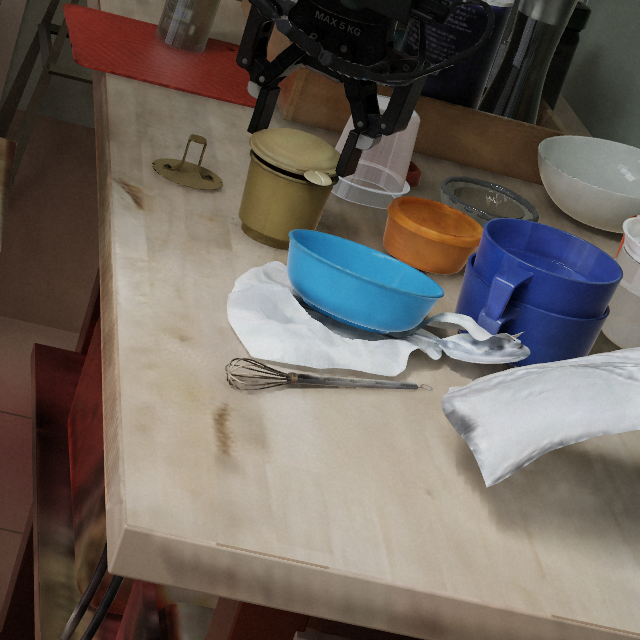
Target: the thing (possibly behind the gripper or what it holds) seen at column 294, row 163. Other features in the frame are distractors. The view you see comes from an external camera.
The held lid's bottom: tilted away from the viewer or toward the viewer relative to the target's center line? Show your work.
If it were straight, the held lid would be seen about 73° from end-on
It's seen about 68° from end-on
Its top leans 73 - 68 = 5° toward the viewer, so its bottom points away from the viewer
Answer: Away
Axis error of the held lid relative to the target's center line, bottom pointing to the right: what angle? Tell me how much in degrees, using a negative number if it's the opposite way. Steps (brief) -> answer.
Bottom at (297, 154)
10 mm back along its center line: (300, 142)
If it were straight, that would be at (301, 142)
The difference has a component of 0.2 px to the left
At about 1.33 px/mm, that's 0.2 / 1.33 = 0.2 mm
Its top leans asin(0.2 / 10) = 1° that way, so its bottom points to the right
Answer: 1
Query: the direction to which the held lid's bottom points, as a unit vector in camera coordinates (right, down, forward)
[-0.28, 0.86, 0.44]
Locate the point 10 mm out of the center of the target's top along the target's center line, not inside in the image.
(298, 151)
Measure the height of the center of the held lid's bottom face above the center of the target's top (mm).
5.7 mm
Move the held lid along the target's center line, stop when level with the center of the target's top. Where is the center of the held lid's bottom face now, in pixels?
(295, 161)
